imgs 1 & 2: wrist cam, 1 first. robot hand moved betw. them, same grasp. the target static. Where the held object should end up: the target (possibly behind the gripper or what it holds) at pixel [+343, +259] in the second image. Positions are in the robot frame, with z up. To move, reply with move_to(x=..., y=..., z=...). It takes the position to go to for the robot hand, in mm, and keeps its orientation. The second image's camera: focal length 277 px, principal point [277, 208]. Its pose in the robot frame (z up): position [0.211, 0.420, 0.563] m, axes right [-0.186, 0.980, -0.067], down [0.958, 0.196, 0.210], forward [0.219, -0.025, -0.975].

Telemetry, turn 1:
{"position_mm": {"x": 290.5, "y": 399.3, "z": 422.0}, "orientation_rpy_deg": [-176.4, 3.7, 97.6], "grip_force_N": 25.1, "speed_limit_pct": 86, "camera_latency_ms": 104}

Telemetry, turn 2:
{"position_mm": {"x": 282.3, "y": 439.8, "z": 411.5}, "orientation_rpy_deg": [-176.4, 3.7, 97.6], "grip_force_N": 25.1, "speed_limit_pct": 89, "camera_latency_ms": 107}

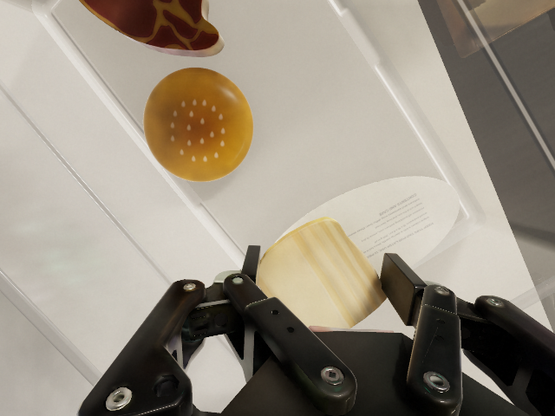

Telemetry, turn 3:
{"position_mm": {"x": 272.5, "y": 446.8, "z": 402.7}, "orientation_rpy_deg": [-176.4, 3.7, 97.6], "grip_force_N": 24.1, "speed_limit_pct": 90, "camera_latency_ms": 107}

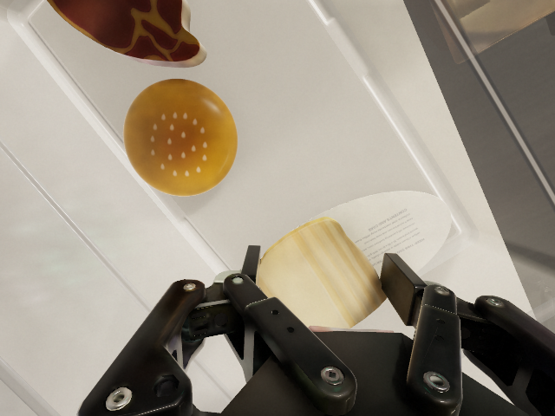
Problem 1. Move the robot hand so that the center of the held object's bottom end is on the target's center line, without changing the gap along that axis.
move_to(x=264.8, y=463.9, z=402.7)
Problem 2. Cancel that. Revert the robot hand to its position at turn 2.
move_to(x=282.3, y=439.8, z=411.5)
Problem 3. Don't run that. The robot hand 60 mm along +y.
move_to(x=272.5, y=506.8, z=402.7)
